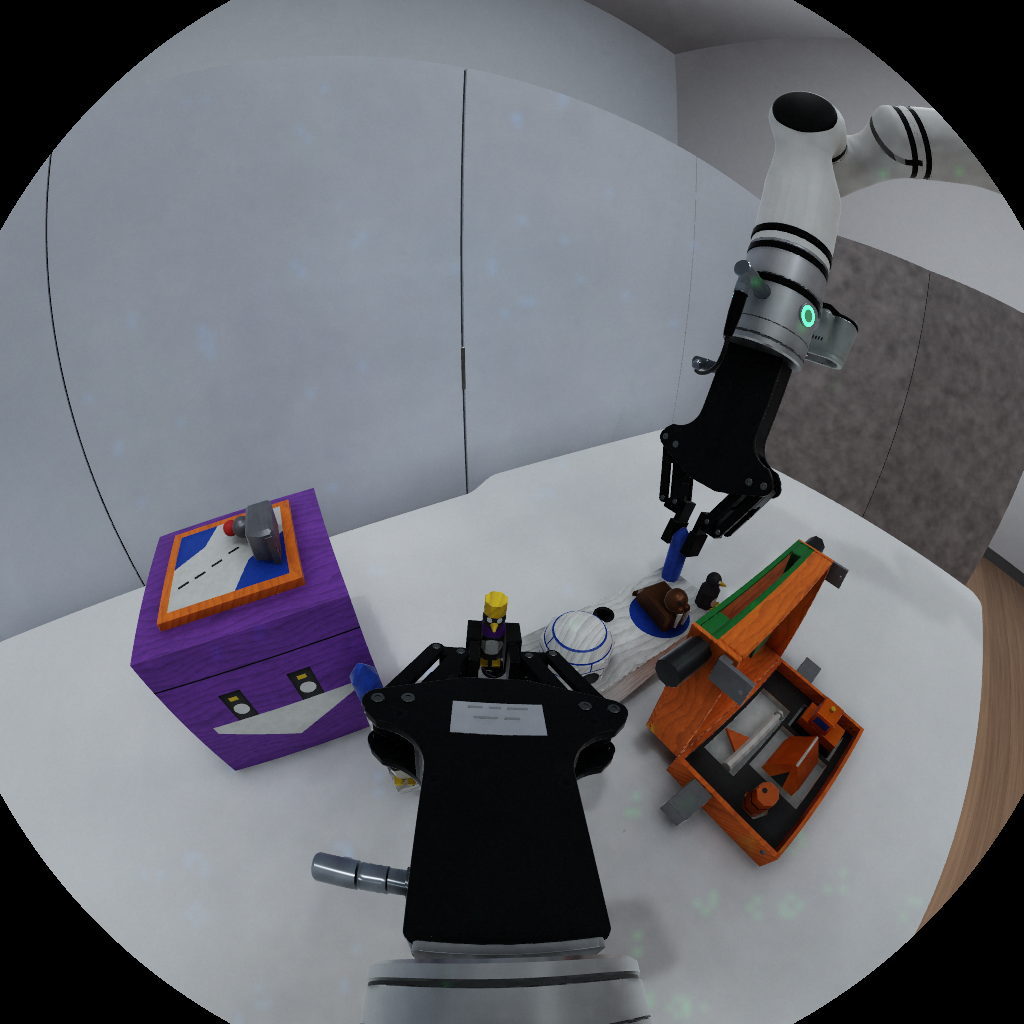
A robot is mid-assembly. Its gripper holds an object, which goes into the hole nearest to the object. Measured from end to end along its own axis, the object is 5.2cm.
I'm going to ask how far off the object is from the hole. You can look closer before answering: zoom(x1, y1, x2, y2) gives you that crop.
zoom(420, 610, 520, 710)
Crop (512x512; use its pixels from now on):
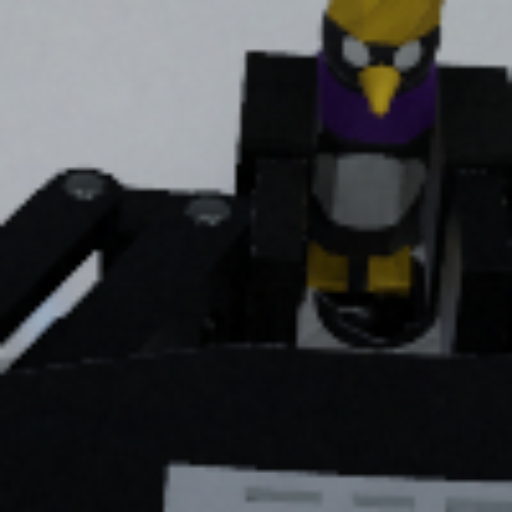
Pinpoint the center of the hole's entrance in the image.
(378, 298)
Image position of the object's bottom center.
(348, 294)
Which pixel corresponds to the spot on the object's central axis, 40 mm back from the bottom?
(380, 33)
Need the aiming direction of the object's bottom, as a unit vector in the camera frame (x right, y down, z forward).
[-0.11, 0.85, 0.51]
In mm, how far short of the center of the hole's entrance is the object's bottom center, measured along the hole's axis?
8.9 mm
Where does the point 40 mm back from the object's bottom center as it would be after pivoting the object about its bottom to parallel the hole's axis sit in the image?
(336, 40)
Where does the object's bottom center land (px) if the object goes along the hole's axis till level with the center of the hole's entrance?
(351, 340)
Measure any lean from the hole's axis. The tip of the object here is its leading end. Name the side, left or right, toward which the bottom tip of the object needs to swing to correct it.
right
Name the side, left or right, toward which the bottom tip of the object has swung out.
left
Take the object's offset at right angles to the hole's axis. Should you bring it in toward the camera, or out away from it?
Out away from it
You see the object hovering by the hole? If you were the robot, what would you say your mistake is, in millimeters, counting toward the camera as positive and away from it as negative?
+5.5 mm
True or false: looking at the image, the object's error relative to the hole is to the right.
False
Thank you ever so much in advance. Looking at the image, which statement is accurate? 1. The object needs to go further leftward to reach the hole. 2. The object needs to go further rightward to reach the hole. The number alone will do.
2
